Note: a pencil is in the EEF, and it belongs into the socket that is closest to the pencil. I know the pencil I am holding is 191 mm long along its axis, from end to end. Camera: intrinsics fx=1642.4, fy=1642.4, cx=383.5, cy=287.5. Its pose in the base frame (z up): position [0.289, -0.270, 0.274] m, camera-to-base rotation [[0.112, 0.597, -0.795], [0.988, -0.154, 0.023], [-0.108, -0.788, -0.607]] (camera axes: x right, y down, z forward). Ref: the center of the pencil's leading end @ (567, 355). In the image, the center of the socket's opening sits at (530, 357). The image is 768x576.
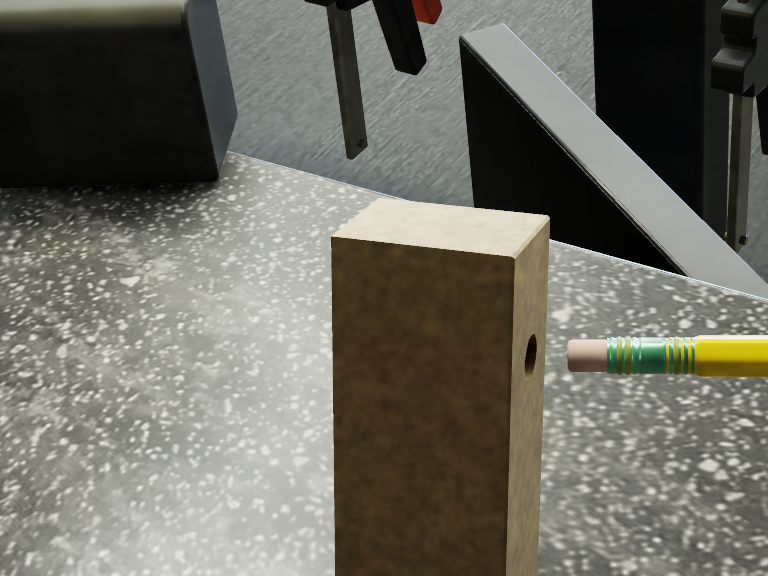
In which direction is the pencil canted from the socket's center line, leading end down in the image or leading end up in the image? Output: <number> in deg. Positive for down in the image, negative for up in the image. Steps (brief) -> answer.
Leading end at (567, 355)
30 mm back along its center line: (727, 355)
If it were straight, that would be at (725, 376)
The difference has a component of 20.9 px up in the image
At about 5.34 px/mm, that's 20.9 / 5.34 = 3.9 mm
Its rear end leans asin(3.9 / 30) = 7° that way, so its leading end points down in the image
=> 7

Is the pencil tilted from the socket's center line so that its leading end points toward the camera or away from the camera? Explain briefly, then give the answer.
If it were straight, the pencil would be seen about 78° from end-on
It's seen about 88° from end-on
Its rear end leans 88 - 78 = 10° away from the camera, so its leading end points toward the camera
=> Toward

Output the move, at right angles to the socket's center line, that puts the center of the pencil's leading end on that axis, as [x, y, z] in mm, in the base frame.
[-1.6, 0.7, -3.1]

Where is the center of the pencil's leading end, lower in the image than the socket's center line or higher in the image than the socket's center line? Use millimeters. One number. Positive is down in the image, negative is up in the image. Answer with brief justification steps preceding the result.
Leading end at (567, 355), socket at (530, 357)
Gap along the axis ≈ 7.9 mm
Pushed straight in, it lands at (527, 350)
Its miss has a component of 5.9 px up in the image
Scale that way ≈ 5.15 px/mm
Offset = 5.9 / 5.15 = 1.1 mm
=> -1.1

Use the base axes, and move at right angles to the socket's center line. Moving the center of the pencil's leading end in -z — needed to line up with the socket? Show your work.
Move down in the image ≈ 1.1 mm, along [0.60, -0.28, -0.75]
Move away from the camera ≈ 3.3 mm, along [-0.68, 0.32, -0.66]
z: 1.1 × -0.75 + 3.3 × -0.66 = -3.0 mm
=> Yes

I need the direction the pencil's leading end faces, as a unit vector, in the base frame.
[-0.22, -0.98, 0.02]

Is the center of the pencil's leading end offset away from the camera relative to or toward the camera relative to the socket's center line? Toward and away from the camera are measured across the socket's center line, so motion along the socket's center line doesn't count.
Toward
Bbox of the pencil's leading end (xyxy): [567, 339, 568, 372]
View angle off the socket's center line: 77 degrees
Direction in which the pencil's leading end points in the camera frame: [-0.99, 0.01, 0.14]
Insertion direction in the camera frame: [-0.94, -0.11, 0.32]
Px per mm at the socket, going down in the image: 5.1
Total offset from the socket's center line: 3.5 mm
